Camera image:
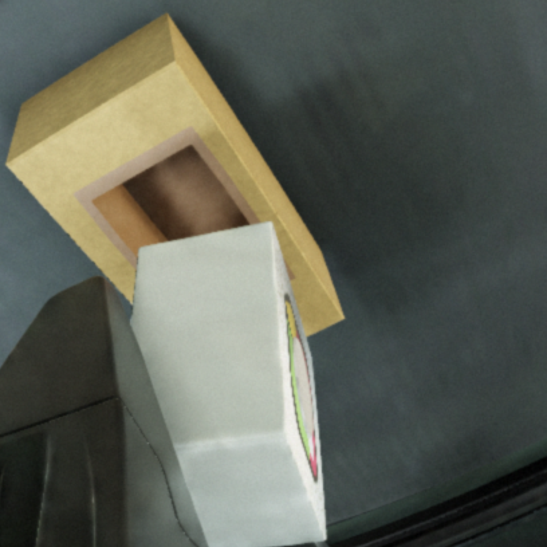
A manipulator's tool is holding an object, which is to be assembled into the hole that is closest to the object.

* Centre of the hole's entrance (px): (191, 238)
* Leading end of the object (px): (233, 306)
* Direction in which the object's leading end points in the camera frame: [0.06, -0.67, 0.74]
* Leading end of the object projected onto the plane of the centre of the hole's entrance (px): (212, 196)
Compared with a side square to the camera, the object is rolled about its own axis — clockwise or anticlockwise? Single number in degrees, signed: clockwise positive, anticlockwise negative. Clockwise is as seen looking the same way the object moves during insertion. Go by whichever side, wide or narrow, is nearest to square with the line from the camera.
-13
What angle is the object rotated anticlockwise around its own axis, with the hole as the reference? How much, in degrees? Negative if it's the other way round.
-14
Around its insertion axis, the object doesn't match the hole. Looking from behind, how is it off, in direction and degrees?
Clockwise by 14°
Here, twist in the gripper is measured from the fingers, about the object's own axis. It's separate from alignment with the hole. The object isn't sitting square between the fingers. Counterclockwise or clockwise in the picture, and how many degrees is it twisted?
Clockwise, 15°
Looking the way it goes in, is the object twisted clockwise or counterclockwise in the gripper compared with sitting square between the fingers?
It's twisted clockwise in the gripper.
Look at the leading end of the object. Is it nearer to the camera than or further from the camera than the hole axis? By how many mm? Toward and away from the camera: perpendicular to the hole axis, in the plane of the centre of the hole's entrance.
10.1 mm nearer
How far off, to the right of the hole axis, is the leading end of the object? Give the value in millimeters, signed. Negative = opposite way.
6.0
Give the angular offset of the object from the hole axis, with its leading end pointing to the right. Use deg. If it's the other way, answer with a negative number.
7
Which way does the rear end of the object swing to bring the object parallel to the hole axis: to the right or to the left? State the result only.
Right
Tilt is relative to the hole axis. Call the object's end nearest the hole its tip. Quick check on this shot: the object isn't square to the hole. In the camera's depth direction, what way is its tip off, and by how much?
Toward the camera, 6°
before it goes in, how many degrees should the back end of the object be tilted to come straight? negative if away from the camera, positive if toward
+6°
